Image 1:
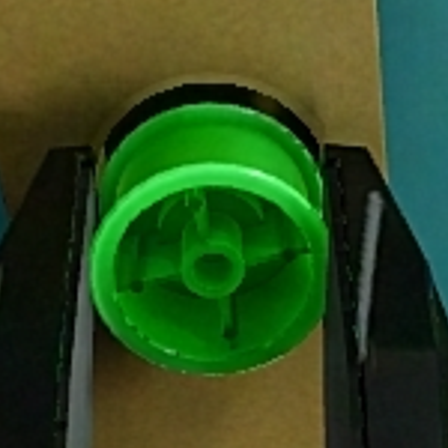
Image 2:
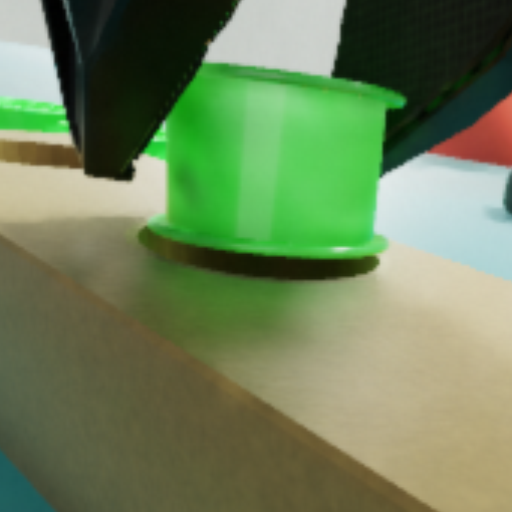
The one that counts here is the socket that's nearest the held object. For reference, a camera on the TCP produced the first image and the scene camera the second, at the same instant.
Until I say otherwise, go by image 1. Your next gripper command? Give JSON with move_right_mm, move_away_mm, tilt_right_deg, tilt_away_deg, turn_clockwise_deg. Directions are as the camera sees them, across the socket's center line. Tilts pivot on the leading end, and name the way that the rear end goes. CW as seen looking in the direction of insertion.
{"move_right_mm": -0.1, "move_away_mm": -1.9, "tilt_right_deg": -1, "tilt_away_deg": 5, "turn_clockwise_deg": 0}
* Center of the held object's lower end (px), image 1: (211, 204)
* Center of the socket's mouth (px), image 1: (211, 184)
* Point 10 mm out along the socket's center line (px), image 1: (210, 233)
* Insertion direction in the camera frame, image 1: [-0.01, -0.55, 0.84]
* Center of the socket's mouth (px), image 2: (262, 245)
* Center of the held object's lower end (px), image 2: (272, 237)
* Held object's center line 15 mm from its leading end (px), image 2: (279, 92)
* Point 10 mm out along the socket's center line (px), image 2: (269, 154)
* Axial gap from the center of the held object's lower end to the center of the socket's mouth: 1 mm
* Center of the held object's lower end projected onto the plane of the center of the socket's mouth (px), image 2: (271, 249)
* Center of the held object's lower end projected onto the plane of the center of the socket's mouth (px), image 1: (211, 197)
